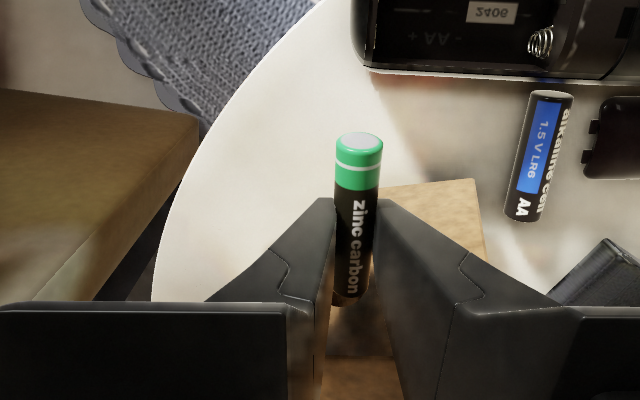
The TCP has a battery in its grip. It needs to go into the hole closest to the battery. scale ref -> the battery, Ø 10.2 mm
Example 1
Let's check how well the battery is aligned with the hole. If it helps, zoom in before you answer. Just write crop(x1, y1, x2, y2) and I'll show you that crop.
crop(240, 160, 450, 370)
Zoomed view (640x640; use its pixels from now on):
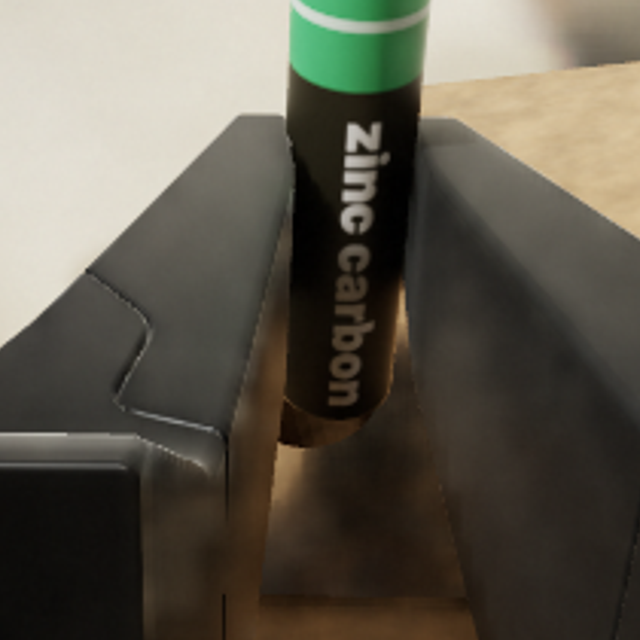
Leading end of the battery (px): [332, 390]
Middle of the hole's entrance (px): [317, 406]
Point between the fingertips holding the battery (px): [329, 175]
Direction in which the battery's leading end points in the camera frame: [-0.02, 0.83, 0.55]
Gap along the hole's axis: 3 mm
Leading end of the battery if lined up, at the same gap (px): [310, 380]
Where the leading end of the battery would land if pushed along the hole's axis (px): [338, 416]
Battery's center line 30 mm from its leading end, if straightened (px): [256, 95]

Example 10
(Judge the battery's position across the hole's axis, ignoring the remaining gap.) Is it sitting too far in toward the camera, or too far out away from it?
Too far in toward the camera

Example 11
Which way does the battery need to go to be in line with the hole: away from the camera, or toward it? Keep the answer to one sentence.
It needs to go away from the camera.

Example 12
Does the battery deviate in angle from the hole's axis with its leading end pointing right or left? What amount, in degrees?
Left, 13°

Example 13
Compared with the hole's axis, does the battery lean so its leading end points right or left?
Left

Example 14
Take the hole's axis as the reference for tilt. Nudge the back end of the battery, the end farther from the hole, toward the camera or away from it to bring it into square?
Away from it

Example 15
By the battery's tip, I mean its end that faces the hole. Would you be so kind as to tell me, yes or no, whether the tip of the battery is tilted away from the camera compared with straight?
Yes
